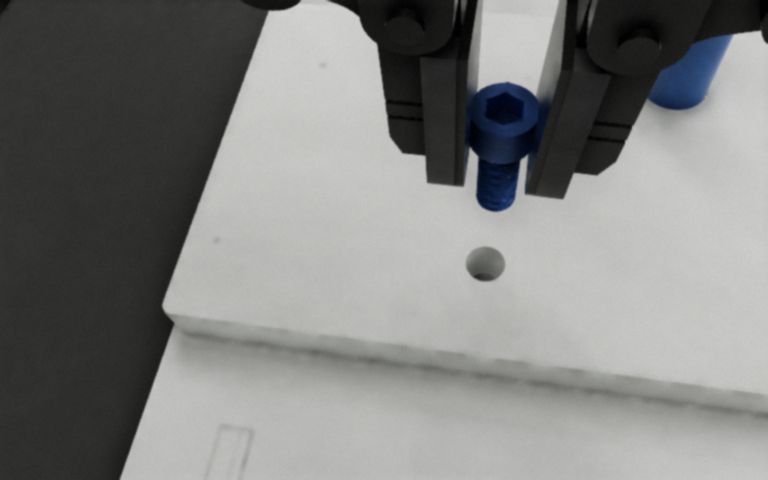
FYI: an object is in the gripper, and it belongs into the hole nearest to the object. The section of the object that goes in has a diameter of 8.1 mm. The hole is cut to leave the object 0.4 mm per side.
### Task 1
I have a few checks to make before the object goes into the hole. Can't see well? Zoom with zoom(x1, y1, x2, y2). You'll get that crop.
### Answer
zoom(400, 70, 680, 350)
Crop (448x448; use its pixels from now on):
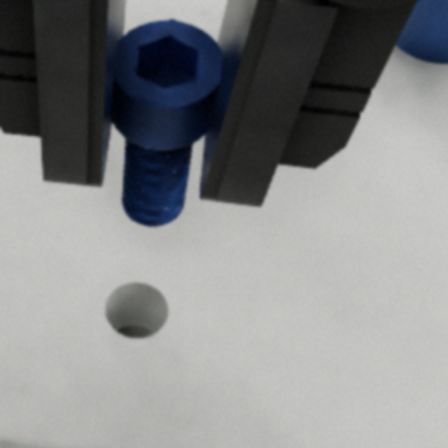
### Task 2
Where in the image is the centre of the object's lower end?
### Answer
(152, 203)
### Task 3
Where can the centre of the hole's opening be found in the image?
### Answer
(136, 309)
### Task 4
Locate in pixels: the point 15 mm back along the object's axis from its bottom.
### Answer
(159, 134)
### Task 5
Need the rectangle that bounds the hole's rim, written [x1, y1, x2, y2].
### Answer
[105, 282, 167, 337]
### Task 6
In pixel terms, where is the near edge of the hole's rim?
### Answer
(134, 337)
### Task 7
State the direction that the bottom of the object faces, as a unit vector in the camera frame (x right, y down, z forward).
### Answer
[0.09, 0.50, 0.86]
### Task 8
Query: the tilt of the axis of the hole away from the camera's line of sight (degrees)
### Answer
27
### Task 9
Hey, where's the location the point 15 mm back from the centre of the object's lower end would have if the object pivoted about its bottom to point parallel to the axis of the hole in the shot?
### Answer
(158, 135)
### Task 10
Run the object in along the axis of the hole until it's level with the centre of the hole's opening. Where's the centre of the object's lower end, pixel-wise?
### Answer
(147, 276)
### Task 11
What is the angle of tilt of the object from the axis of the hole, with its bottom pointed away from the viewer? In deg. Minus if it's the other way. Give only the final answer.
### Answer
-1
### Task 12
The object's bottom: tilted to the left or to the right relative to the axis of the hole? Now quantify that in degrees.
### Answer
1° left
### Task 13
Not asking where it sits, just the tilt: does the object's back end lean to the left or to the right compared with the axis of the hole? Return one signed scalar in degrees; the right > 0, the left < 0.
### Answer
1
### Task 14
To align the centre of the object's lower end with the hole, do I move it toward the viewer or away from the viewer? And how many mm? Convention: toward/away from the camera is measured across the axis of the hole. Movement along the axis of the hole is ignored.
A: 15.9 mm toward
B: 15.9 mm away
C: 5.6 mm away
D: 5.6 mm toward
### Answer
D
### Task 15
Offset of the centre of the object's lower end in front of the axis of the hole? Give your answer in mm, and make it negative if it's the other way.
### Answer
-5.6
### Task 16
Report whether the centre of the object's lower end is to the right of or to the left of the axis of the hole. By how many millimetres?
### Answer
1.2 mm right
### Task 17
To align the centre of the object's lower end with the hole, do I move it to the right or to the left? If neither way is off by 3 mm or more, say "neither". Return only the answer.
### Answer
neither
